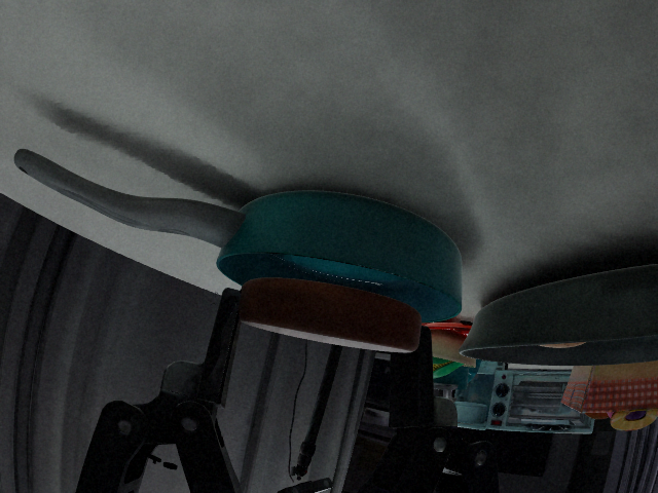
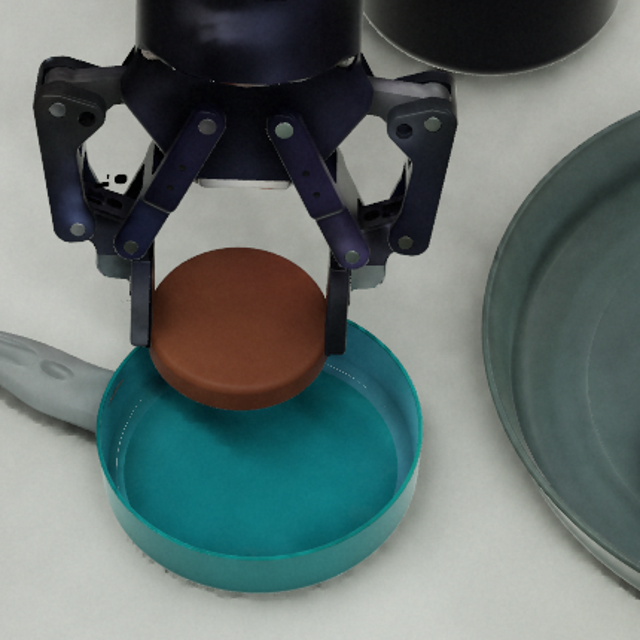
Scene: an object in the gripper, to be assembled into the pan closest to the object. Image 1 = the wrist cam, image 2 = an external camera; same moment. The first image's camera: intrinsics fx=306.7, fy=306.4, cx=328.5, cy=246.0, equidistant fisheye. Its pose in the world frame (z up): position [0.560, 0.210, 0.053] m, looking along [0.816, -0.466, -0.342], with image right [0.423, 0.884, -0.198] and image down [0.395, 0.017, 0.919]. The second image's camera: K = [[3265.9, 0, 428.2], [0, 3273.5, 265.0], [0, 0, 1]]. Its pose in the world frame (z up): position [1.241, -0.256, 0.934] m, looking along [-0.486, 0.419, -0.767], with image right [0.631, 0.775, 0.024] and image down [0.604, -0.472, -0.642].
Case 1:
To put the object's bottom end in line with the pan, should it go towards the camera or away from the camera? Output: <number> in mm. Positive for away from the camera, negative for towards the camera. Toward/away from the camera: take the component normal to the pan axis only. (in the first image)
+32.5
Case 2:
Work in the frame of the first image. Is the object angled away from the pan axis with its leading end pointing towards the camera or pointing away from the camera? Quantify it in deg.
0°
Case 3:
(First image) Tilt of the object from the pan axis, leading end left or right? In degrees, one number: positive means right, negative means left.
-1
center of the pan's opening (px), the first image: [336, 298]
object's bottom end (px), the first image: [333, 302]
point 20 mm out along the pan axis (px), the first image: [327, 340]
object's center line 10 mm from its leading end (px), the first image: [328, 330]
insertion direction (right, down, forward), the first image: [0.20, -0.92, 0.34]
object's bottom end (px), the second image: [239, 339]
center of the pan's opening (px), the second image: [259, 425]
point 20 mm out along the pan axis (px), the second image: [258, 390]
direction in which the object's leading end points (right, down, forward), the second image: [-0.05, 0.64, 0.77]
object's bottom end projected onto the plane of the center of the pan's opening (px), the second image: [240, 354]
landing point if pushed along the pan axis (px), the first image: [337, 281]
